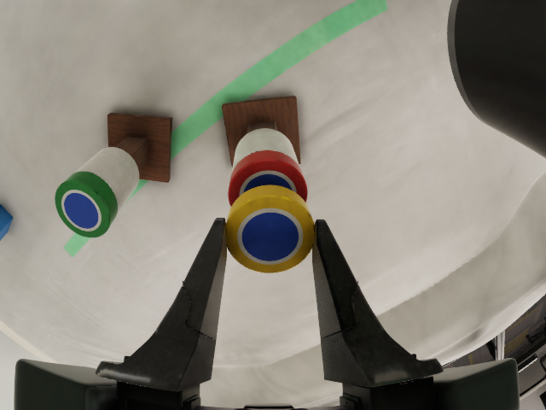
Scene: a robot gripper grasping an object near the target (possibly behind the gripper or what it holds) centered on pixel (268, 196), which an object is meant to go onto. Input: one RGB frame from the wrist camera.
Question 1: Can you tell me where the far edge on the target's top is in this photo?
(270, 229)
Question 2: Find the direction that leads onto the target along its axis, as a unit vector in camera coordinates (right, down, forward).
[-0.06, -0.52, 0.85]
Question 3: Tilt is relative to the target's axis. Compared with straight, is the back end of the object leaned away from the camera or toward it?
Toward the camera
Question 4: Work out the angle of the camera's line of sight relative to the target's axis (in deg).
30°
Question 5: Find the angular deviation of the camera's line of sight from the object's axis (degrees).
28°
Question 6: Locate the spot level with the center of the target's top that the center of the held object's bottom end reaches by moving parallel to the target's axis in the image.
(268, 209)
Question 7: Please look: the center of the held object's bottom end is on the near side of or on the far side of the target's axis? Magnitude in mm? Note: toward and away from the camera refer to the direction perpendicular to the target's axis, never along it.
Far side, 7.7 mm
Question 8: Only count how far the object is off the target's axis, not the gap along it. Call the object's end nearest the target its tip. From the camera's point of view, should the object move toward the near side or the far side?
Toward the near side.
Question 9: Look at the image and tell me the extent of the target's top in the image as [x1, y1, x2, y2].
[227, 159, 307, 229]
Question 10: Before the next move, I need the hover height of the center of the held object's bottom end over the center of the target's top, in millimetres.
12.8 mm
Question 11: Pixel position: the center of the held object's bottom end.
(269, 224)
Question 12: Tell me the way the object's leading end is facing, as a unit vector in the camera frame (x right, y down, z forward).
[-0.04, -0.41, 0.91]
